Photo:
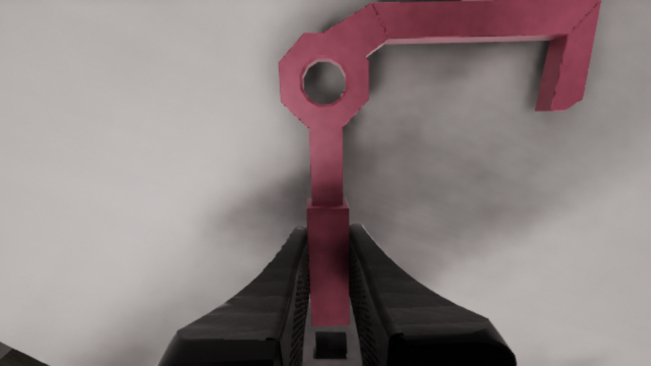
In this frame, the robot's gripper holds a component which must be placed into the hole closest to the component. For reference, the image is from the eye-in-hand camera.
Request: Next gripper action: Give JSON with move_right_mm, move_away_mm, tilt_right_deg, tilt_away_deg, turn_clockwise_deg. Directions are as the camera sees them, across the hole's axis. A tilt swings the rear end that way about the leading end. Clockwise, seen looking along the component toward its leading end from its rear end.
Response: {"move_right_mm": -0.3, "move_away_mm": 7.5, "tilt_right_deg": 0, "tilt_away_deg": -10, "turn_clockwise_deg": 3}

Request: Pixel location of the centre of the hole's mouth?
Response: (330, 344)

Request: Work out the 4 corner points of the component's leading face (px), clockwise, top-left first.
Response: (312, 304), (346, 303), (349, 325), (311, 327)

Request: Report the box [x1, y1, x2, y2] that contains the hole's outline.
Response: [312, 331, 347, 359]

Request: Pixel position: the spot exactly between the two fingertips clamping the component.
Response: (328, 242)

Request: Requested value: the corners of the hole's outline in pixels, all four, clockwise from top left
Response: (315, 331), (346, 332), (347, 359), (312, 358)

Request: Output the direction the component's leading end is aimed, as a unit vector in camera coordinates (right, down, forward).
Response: [0.03, 0.97, 0.24]

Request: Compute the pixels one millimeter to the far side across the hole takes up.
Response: 1.8

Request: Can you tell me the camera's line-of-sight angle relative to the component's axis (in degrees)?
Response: 51

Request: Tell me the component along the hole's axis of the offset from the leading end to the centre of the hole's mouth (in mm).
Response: 29.7

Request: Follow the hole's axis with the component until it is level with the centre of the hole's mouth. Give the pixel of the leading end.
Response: (331, 359)
